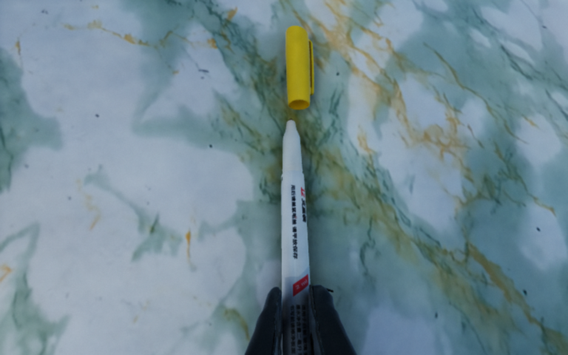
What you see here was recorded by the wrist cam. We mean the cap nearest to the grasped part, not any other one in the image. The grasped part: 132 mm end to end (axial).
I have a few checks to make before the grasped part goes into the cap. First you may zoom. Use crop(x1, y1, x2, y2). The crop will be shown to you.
crop(240, 60, 340, 160)
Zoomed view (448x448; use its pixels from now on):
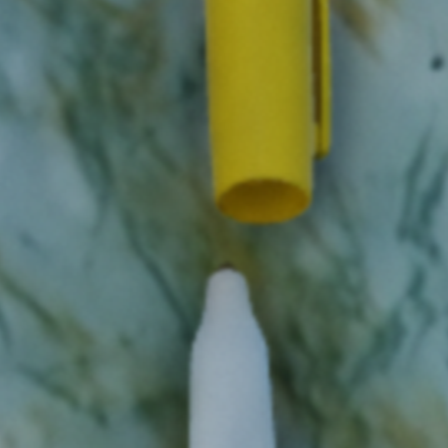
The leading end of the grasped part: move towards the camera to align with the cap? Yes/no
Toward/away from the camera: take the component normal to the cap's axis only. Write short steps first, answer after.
Leading end at [226, 264], cap at [263, 202]
Gap along the axis ≈ 5.4 mm
Pushed straight in, it lands at [225, 219]
Its miss has a component of 16.5 px away from the camera
Scale that way ≈ 4.45 px/mm
Offset = 16.5 / 4.45 = 3.7 mm
Answer: yes
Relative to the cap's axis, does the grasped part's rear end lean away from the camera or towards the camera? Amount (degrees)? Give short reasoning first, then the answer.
If it were straight, the grasped part would be seen about 64° from end-on
It's seen about 49° from end-on
Its rear end leans 64 - 49 = 15° towards the camera, so its leading end points away from the camera
Answer: towards, 15 degrees
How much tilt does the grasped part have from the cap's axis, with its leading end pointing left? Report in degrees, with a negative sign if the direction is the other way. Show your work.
Leading end at [226, 264]
20 mm back along its center line: [231, 413]
If it were straight, that would be at [230, 435]
The difference has a component of 2.3 px right
At about 9.5 px/mm, that's 2.3 / 9.5 = 0.2 mm
Its rear end leans asin(0.2 / 20) = 1° that way, so its leading end points left
Answer: +1
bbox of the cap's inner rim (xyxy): [220, 179, 306, 222]
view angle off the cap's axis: 61 degrees
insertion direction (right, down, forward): [-0.01, -0.97, 0.25]
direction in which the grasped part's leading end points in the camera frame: [-0.01, -0.87, 0.49]
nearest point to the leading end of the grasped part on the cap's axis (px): [264, 247]
